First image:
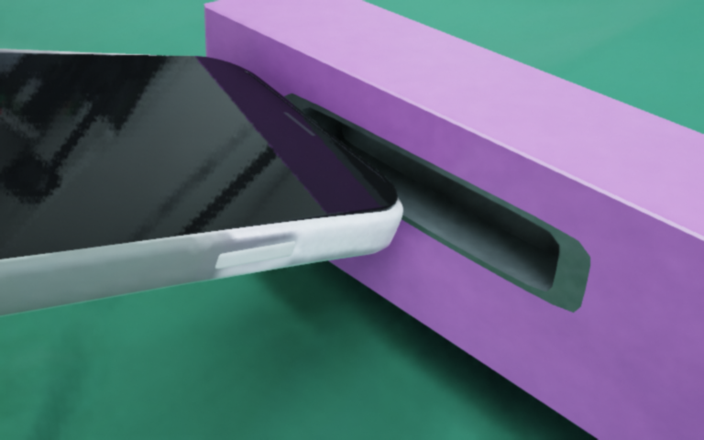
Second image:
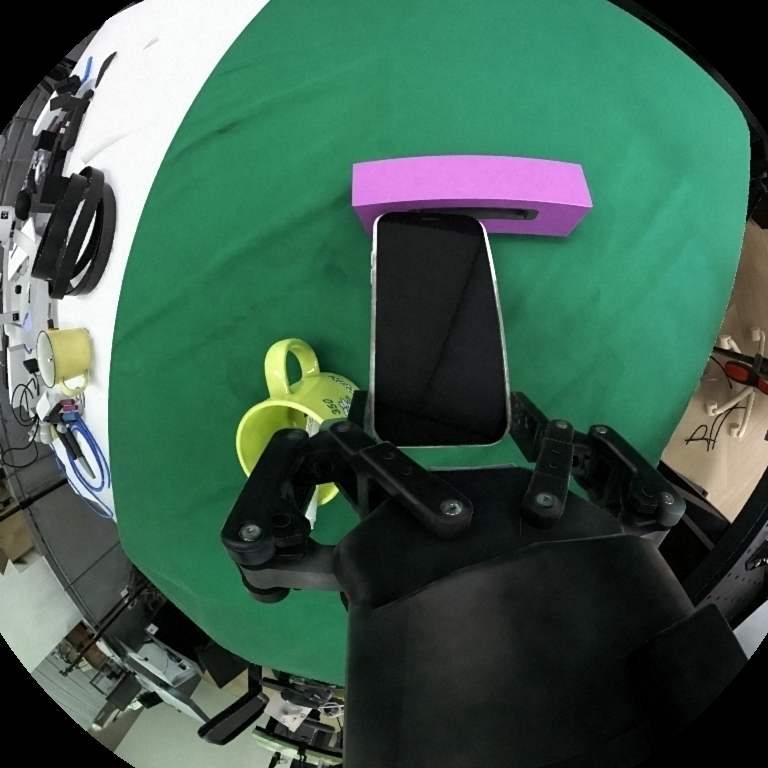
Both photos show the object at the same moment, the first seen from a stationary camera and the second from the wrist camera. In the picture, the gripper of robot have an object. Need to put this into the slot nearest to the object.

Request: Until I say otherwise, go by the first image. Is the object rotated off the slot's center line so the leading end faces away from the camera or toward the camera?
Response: away

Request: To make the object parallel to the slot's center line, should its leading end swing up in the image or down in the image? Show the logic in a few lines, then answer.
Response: Leading end at [315, 145]
50 mm back along its center line: [132, 155]
If it were straight, that would be at [128, 211]
The difference has a component of 49.3 px up in the image
At about 5.0 px/mm, that's 49.3 / 5.0 = 9.9 mm
Its back end leans asin(9.9 / 50) = 11° that way, so its leading end points down in the image
Final answer: up

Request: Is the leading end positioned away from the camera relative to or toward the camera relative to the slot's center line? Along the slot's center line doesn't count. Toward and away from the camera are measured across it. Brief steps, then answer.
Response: The first image: leading end at [315, 145], slot at [414, 191]
The second image: leading end at [429, 216], slot at [473, 213]
Let g be the gap along the axis, d the offset away from the first image's camera, and s the offset downward in the first image
s ≈ -17.6 mm
In the first image it looks 17.1 mm out along the axis: 0.76 g + 0.65 d + 0.04 s = 17.1
In the second image it looks -30.4 mm across the axis (right is positive): -0.89 d + 0.46 s = -30.4
Solving: g = 2.0 mm, d = 25.1 mm
Final answer: away

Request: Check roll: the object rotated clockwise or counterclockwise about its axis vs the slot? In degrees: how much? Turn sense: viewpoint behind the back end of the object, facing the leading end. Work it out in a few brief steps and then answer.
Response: Across its leading end, its midline runs from [307, 166] to [323, 123]
Matched to the slot, that would run from [310, 168] to [320, 122]
So it's rolled about 9° clockwise
Final answer: 9° clockwise
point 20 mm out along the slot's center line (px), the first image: [344, 220]
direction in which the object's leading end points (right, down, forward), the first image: [0.70, -0.09, 0.71]
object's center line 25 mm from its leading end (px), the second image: [431, 244]
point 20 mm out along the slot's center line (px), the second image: [476, 238]
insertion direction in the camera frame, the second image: [-0.02, -1.00, -0.02]
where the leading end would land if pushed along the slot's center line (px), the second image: [428, 214]
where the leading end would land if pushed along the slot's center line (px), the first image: [321, 143]

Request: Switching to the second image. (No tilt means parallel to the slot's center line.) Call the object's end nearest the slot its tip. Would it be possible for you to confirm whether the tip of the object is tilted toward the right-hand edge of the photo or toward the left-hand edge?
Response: It is tilted toward the left-hand edge.

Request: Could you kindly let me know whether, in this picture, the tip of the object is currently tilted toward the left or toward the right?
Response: The tip is tilted toward the left.
